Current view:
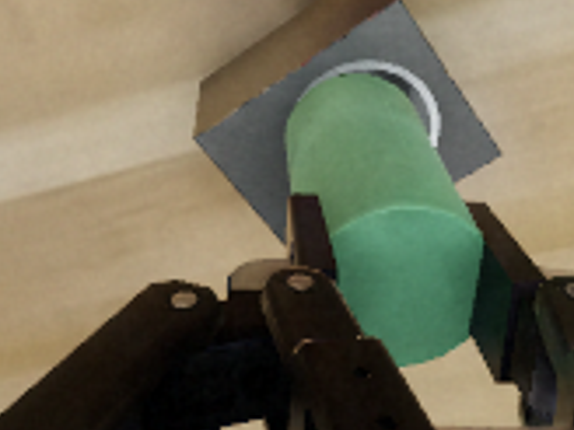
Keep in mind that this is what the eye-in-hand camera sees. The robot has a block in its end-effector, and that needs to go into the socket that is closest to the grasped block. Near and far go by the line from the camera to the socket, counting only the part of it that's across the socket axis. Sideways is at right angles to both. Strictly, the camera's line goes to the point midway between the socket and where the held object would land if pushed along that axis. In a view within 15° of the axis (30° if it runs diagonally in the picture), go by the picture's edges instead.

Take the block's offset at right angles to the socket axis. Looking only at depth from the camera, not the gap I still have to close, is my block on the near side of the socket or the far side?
It's on the near side.
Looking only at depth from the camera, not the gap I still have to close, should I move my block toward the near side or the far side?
Toward the far side.
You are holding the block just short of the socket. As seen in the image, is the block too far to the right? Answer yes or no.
No
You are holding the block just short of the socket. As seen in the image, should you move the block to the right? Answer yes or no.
Yes
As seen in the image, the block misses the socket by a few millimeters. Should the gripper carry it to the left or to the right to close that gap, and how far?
To the right, 3.5 mm
